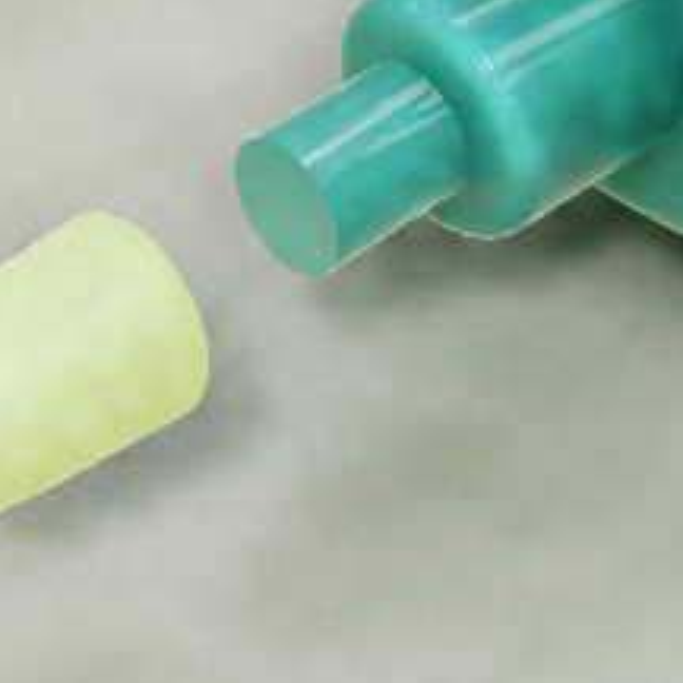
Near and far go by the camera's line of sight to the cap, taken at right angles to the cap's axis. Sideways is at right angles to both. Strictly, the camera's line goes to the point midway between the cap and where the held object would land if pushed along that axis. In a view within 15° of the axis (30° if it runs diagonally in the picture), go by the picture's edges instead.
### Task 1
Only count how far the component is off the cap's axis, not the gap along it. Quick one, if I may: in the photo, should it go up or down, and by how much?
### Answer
Down, 0.8 mm
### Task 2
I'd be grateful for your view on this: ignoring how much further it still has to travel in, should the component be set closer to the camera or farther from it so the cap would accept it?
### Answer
farther
